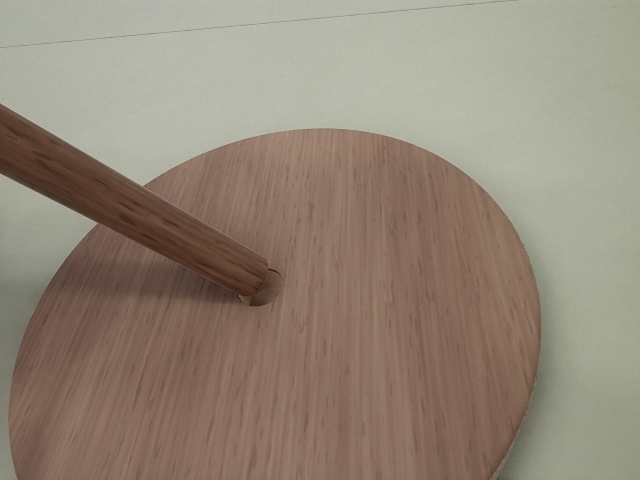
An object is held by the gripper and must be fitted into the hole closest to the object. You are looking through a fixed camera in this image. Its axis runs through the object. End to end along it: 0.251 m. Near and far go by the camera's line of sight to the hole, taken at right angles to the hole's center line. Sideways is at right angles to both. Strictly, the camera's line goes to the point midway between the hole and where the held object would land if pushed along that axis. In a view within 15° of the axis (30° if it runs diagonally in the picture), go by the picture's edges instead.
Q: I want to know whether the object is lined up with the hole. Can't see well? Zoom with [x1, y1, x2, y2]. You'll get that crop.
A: [130, 130, 360, 360]
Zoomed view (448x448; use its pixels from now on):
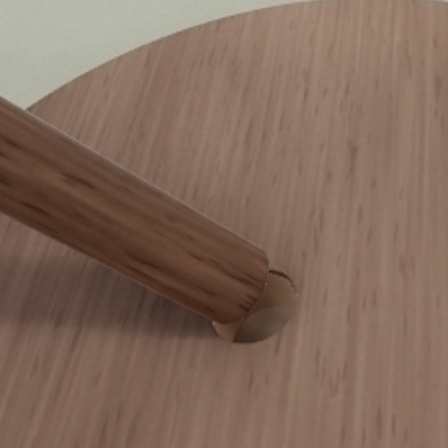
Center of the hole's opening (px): (252, 303)
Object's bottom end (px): (243, 287)
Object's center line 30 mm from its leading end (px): (51, 183)
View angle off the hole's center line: 39.4°
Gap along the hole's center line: 5.2 mm
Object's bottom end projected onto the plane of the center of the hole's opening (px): (253, 307)
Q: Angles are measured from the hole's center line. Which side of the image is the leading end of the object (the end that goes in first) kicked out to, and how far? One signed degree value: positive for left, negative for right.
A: -29.5°
